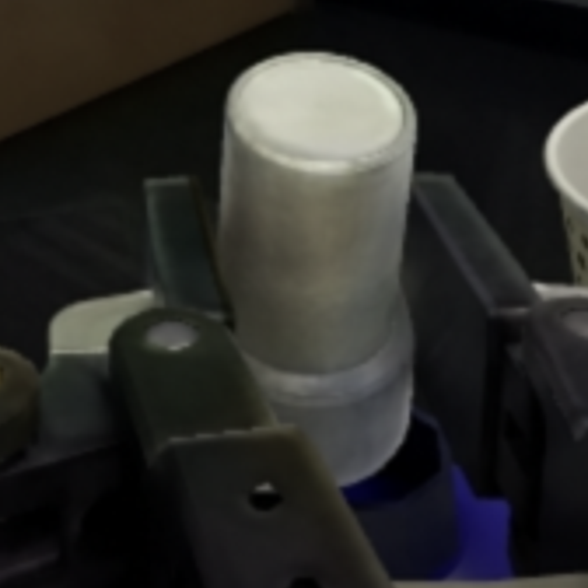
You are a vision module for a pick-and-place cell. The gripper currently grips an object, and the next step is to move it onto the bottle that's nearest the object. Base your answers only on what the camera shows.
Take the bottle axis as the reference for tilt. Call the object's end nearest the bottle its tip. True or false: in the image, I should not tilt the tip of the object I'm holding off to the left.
True
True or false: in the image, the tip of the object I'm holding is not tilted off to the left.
False
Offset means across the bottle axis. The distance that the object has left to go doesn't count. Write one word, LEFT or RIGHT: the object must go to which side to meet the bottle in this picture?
RIGHT
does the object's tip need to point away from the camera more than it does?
no
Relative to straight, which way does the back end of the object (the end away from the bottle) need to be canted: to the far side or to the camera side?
Far side
